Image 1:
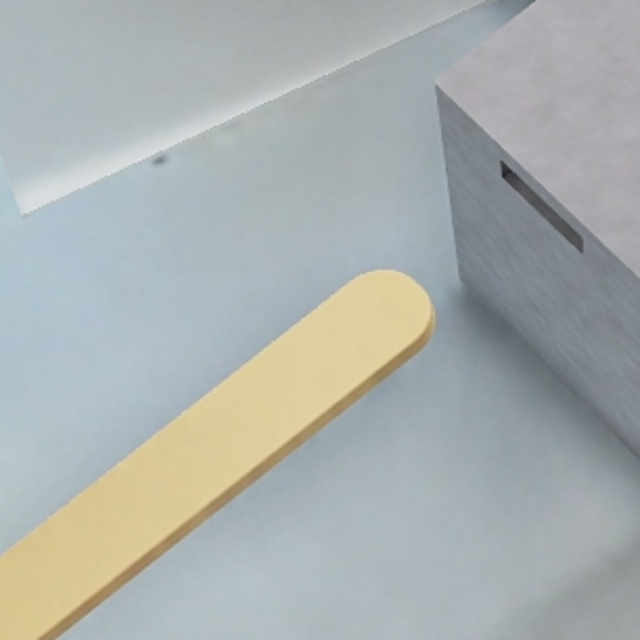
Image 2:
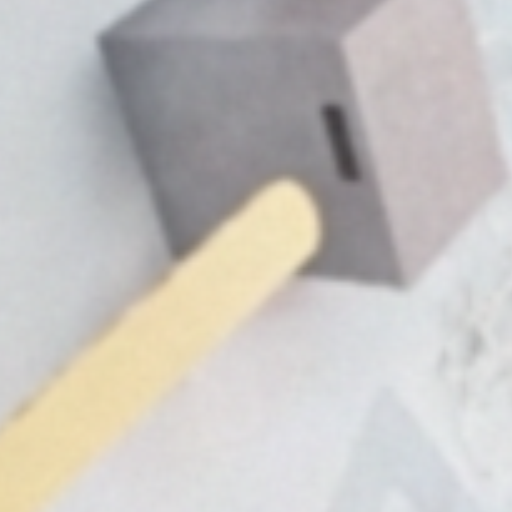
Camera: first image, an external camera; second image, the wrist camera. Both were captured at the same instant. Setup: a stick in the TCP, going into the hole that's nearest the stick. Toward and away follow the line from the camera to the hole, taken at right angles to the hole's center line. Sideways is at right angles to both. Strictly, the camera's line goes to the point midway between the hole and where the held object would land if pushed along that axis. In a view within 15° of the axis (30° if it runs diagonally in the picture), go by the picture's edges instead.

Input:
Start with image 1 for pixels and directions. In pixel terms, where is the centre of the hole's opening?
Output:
[541, 206]
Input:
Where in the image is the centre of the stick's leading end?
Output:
[419, 288]
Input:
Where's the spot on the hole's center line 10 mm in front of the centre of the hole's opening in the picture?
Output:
[456, 273]
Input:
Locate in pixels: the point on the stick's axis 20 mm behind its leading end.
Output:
[243, 427]
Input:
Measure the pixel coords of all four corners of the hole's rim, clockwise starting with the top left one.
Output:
[500, 158], [582, 238], [583, 255], [501, 176]
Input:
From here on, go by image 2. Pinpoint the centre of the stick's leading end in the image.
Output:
[305, 204]
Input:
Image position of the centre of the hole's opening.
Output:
[341, 143]
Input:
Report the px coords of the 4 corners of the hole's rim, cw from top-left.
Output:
[319, 104], [341, 105], [362, 181], [340, 179]
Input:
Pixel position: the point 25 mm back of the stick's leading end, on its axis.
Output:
[184, 317]
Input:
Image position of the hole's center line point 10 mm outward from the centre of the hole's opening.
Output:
[300, 182]
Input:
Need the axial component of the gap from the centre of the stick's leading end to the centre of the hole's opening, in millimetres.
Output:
14.3
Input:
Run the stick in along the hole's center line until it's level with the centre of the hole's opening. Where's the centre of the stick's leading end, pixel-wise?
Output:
[364, 147]
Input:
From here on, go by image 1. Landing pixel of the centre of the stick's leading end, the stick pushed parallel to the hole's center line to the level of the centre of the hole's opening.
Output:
[543, 191]
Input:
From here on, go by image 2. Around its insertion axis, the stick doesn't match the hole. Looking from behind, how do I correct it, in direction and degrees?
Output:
Clockwise by 14°
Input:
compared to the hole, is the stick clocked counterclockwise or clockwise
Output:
counterclockwise
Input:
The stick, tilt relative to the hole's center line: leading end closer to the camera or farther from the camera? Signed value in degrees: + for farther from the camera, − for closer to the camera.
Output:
-1
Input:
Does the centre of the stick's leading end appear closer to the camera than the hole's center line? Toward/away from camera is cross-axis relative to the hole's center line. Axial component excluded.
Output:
yes
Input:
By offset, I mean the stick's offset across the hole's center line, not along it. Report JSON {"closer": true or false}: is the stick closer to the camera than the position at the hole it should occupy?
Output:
{"closer": true}
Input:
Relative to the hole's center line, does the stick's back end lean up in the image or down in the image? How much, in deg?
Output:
1° up
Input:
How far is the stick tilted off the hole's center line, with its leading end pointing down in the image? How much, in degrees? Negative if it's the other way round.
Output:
1
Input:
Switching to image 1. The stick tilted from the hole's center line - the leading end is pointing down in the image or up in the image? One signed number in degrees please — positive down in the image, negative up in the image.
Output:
0
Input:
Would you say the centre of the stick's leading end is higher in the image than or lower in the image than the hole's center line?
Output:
higher
